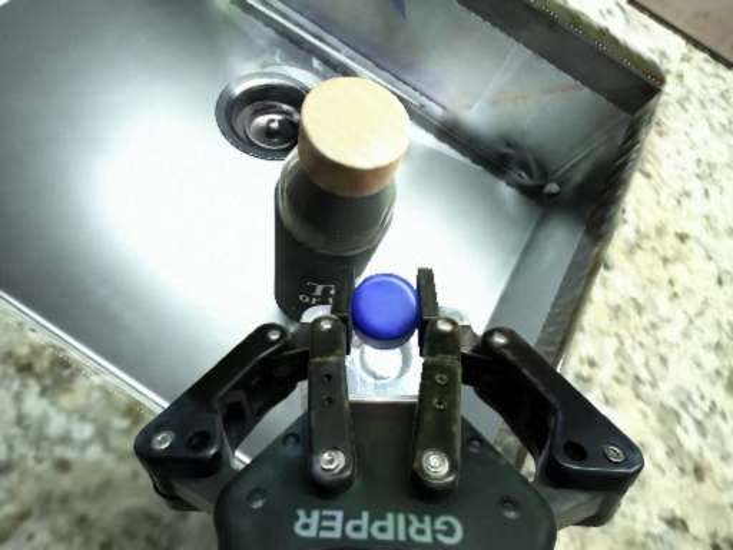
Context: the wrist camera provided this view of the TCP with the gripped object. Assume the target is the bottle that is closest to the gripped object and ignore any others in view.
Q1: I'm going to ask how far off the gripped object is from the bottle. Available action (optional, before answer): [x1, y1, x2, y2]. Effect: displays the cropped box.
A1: [280, 220, 490, 430]
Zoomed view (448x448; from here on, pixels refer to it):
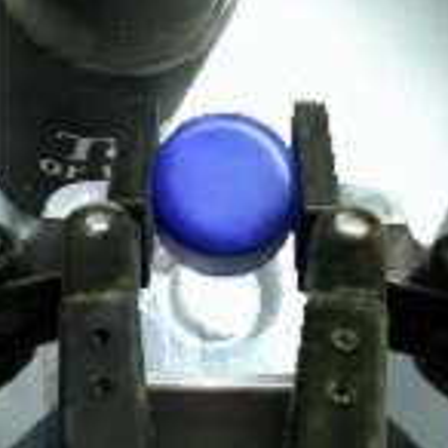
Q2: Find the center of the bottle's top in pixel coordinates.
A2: (229, 283)
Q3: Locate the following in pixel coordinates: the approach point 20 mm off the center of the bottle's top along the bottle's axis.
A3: (255, 266)
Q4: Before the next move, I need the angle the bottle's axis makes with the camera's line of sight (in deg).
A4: 17.6°
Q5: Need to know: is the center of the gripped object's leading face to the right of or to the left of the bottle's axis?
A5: left
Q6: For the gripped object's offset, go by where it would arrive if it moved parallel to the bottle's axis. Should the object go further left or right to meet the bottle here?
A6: right
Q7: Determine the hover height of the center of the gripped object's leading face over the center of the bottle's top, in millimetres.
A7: 5.9 mm
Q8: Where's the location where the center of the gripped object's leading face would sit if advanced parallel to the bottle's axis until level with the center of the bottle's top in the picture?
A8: (216, 214)
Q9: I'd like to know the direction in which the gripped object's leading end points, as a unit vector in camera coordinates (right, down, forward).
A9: [0.04, 0.36, 0.93]
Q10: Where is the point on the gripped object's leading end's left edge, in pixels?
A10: (151, 208)
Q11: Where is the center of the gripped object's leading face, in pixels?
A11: (223, 207)
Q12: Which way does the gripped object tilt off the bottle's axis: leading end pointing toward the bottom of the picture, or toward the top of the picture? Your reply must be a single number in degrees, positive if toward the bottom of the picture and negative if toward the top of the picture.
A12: +0.9
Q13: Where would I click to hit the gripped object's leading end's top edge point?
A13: (222, 140)
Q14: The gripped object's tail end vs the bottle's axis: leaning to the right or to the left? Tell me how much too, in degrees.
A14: left, 14.2°
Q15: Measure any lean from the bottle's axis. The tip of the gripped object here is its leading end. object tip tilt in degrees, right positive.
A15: 14.2
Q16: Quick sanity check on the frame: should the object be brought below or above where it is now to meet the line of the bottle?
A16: Below
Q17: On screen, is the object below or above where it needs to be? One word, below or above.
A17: above
